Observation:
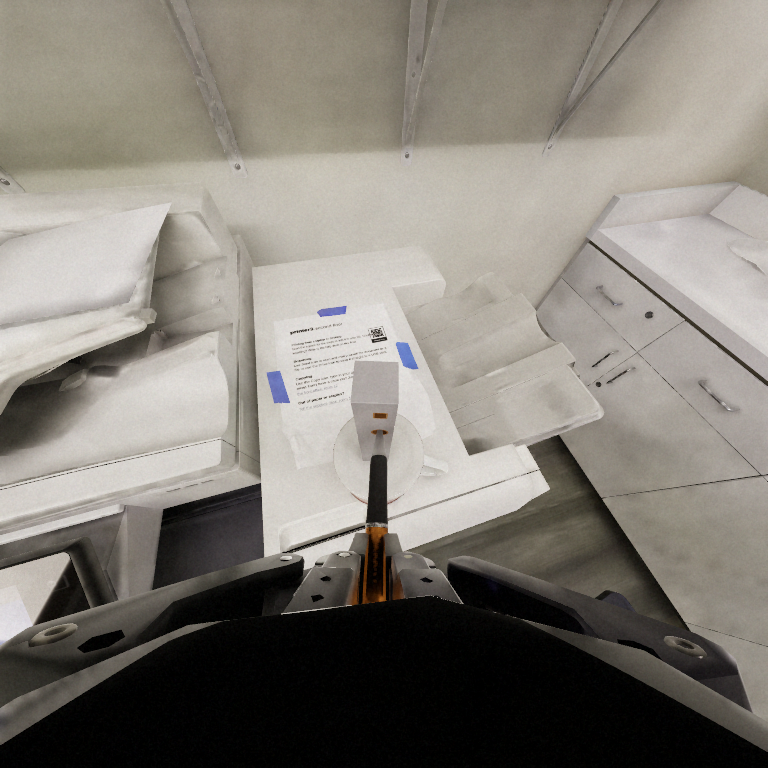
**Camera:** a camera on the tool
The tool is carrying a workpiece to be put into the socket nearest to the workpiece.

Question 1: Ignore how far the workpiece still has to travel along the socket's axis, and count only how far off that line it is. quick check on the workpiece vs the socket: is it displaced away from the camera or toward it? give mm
toward the camera, 4.3 mm

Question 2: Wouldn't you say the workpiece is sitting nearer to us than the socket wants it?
Yes

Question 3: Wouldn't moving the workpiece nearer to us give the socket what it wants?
No

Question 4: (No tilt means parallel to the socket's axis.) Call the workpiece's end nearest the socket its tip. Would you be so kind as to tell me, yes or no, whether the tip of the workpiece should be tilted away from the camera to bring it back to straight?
No

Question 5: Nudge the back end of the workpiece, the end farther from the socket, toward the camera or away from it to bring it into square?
Away from it

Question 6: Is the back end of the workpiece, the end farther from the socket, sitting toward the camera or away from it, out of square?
Toward the camera
